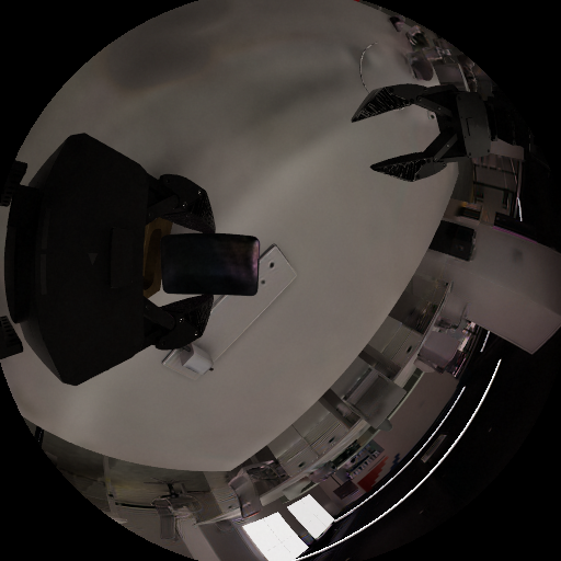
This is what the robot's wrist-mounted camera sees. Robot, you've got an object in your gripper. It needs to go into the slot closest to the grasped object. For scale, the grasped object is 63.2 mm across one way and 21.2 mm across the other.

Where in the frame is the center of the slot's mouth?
(151, 259)

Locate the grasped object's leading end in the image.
(161, 263)

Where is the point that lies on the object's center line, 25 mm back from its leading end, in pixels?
(183, 263)

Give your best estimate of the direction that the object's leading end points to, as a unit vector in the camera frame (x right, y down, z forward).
[-0.99, -0.03, -0.17]

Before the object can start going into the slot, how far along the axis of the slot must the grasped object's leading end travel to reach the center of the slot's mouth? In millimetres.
13.3 mm

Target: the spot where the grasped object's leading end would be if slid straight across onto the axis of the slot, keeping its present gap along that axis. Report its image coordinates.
(161, 262)

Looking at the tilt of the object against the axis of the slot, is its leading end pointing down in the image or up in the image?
down

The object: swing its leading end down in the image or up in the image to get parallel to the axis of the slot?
up

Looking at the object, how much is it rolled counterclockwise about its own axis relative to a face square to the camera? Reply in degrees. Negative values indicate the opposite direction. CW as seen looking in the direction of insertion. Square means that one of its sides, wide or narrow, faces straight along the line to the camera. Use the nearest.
10

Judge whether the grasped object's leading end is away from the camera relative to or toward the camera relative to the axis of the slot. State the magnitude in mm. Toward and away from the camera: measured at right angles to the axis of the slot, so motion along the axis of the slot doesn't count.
Hard to tell from this view: probably between 3.0 mm toward and 9.0 mm away. I'd look again from closer, or from another side.

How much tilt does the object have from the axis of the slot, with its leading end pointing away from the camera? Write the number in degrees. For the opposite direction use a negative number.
1
